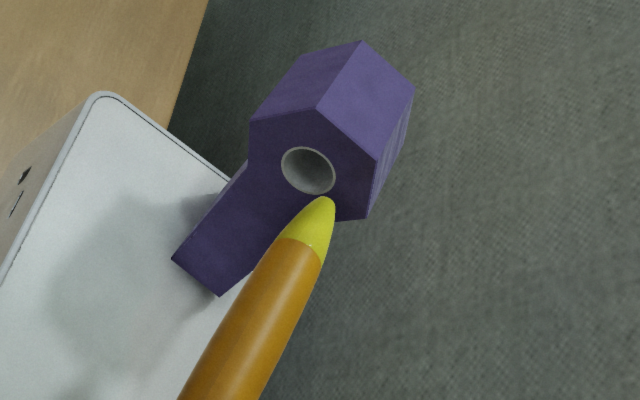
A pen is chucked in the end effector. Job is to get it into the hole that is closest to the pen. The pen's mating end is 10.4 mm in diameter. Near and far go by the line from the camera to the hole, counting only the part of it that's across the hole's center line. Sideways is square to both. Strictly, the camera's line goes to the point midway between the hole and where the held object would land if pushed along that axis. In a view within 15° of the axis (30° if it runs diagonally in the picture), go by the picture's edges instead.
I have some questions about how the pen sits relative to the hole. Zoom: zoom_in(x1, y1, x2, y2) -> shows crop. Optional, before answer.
zoom_in(190, 80, 440, 330)
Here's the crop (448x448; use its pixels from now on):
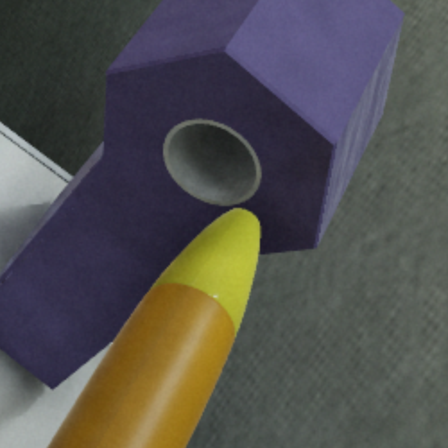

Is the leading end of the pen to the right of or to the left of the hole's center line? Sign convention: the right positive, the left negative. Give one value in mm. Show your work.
Leading end at (243, 220), hole at (211, 163)
Gap along the axis ≈ 6.1 mm
Pushed straight in, it lands at (261, 189)
Its miss has a component of 56.4 px to the right
Scale that way ≈ 8.38 px/mm
Offset = 56.4 / 8.38 = 6.7 mm
=> 6.7
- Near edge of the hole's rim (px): (229, 132)
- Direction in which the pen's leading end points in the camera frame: [0.37, -0.66, 0.65]
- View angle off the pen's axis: 49 degrees
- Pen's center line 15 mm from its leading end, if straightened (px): (196, 303)
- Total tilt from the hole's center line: 5 degrees
